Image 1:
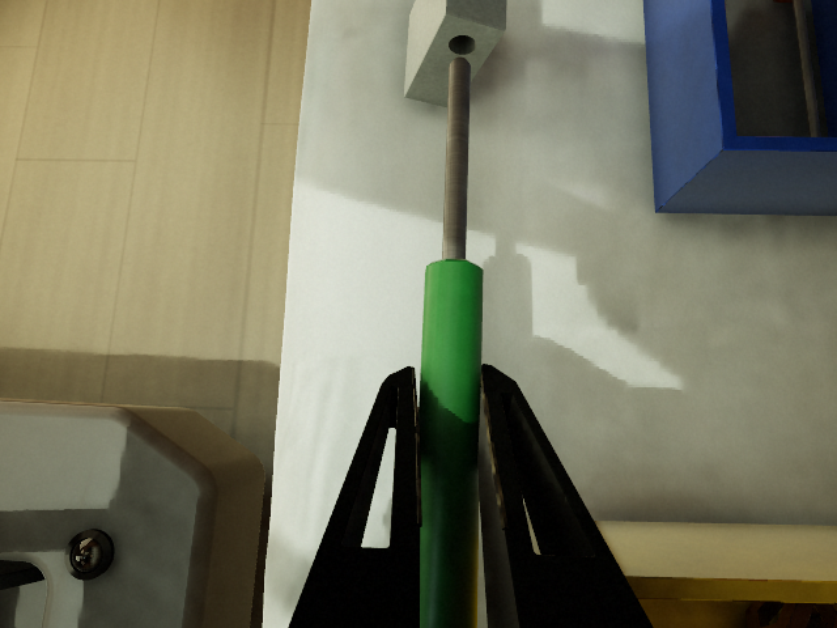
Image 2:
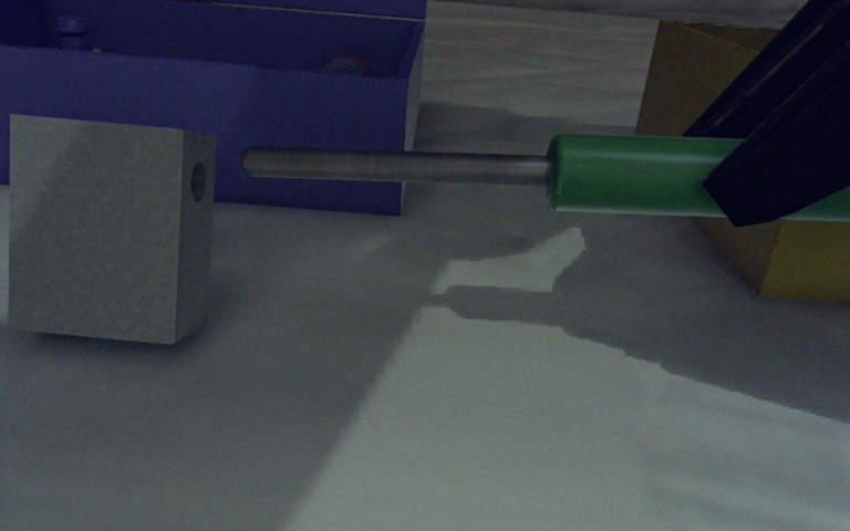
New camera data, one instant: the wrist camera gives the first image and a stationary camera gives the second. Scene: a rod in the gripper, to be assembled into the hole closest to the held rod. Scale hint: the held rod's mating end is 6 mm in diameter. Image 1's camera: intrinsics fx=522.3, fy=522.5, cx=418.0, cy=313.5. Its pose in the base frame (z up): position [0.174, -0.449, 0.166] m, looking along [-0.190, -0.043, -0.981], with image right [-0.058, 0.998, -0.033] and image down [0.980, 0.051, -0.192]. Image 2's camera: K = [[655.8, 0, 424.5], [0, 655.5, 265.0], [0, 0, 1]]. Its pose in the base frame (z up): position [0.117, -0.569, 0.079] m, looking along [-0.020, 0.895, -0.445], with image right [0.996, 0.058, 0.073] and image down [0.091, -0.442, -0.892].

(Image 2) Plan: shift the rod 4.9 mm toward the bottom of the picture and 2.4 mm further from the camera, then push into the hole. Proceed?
No. Swing the rod's back end 3° toward the bottom of the picture, pivoting on its leading end. Then make that move, and guide it straight in.
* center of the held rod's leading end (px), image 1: (460, 61)
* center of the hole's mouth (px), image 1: (462, 45)
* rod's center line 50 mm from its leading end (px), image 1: (454, 228)
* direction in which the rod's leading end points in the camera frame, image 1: [0.05, -0.97, 0.24]
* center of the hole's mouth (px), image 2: (198, 181)
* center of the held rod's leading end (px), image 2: (242, 160)
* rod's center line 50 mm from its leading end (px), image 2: (497, 169)
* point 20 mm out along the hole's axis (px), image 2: (297, 190)
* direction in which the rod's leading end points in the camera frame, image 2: [-1.00, -0.04, 0.03]
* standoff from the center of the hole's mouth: 9.3 mm
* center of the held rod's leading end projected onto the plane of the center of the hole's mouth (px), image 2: (195, 156)
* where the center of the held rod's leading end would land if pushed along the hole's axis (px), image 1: (461, 31)
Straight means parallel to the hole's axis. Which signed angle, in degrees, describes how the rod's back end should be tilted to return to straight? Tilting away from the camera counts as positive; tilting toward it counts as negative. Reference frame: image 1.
+3°
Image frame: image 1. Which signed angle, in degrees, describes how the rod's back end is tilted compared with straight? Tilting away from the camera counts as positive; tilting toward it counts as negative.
-3°
